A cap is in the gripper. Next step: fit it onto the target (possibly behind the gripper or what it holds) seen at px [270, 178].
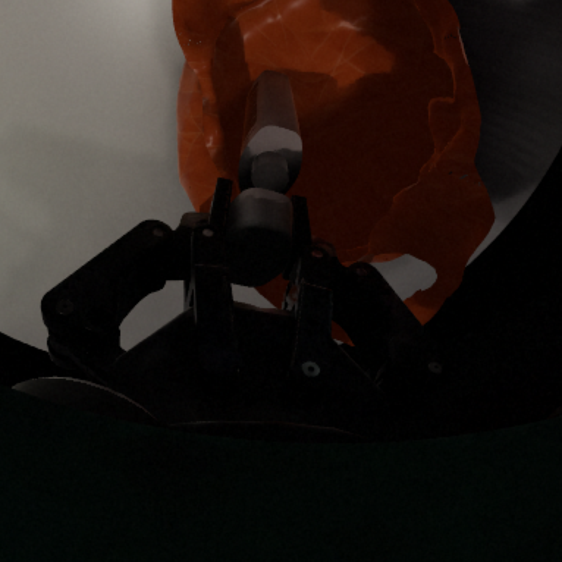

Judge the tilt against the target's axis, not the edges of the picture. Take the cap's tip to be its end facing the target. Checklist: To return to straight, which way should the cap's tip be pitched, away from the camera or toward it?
The tip should be pitched 12.3° away from the camera.

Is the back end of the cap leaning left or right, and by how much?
Left, 3.3°

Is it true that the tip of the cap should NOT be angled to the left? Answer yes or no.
no

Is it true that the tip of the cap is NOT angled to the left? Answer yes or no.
yes

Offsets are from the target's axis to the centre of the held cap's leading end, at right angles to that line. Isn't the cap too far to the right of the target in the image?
No

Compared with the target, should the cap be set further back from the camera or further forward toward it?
Further forward

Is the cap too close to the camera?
No.
